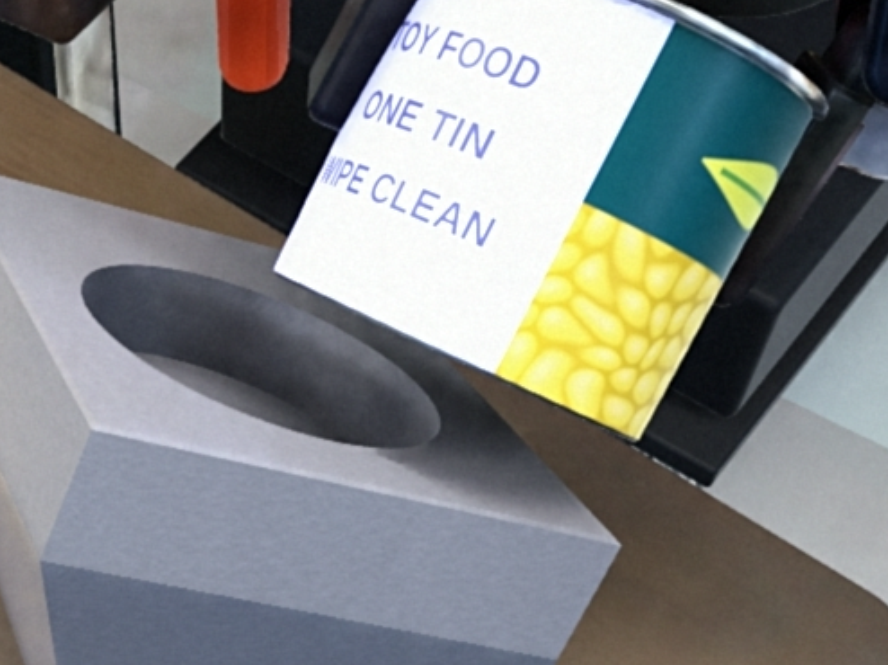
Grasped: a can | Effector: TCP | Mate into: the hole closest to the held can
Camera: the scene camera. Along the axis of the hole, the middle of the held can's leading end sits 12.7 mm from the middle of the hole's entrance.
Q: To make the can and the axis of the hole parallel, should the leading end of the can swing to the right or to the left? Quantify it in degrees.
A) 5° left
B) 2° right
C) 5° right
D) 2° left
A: B
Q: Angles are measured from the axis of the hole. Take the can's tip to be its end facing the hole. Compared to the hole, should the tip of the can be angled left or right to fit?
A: Right.
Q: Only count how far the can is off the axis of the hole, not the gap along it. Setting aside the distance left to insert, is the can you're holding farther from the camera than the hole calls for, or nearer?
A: Nearer
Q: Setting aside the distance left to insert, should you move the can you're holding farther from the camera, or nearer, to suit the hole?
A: Farther
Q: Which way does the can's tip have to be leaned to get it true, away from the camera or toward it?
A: Away
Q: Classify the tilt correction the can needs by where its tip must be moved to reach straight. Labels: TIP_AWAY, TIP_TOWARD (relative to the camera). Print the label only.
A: TIP_AWAY
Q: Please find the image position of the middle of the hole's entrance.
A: [261, 351]
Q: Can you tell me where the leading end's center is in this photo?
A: [450, 357]
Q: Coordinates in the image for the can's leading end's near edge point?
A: [461, 363]
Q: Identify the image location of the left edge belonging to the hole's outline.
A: [86, 275]
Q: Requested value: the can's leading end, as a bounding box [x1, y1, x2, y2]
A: [271, 273, 636, 443]
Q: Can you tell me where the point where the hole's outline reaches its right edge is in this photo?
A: [439, 428]
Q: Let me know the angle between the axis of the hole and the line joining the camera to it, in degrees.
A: 73°
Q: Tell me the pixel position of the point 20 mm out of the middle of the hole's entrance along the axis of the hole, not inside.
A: [308, 241]
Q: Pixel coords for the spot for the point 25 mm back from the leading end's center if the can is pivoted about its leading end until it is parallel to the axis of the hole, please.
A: [521, 213]
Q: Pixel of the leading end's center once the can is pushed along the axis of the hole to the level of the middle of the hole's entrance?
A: [417, 426]
